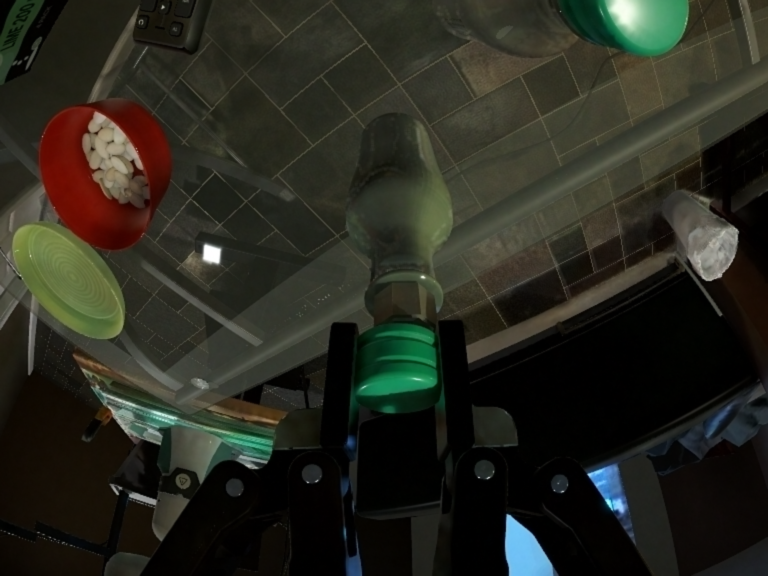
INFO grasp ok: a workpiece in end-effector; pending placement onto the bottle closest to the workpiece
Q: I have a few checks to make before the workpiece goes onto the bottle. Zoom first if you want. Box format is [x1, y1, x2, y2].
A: [330, 290, 480, 440]
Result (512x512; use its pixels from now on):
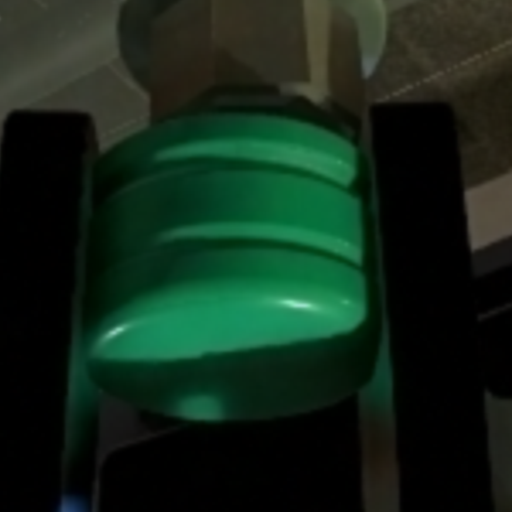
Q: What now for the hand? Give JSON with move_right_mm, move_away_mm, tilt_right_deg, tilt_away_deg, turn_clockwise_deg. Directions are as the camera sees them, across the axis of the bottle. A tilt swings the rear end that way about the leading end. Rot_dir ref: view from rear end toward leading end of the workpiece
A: {"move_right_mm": 2.5, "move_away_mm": -0.3, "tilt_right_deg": 0, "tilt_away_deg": -5, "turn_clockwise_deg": 0}
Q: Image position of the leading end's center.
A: (231, 195)
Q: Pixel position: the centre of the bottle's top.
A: (258, 156)
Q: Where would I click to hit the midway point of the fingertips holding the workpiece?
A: (230, 171)
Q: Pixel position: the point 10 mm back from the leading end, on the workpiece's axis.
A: (233, 297)
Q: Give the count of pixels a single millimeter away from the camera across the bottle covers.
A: 6.9
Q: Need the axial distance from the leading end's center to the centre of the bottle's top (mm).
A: 4 mm
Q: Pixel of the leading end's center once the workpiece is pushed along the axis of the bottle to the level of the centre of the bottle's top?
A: (230, 159)
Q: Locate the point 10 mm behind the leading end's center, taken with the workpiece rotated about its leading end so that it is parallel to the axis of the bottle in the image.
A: (233, 292)
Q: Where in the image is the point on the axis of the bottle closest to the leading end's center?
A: (259, 192)
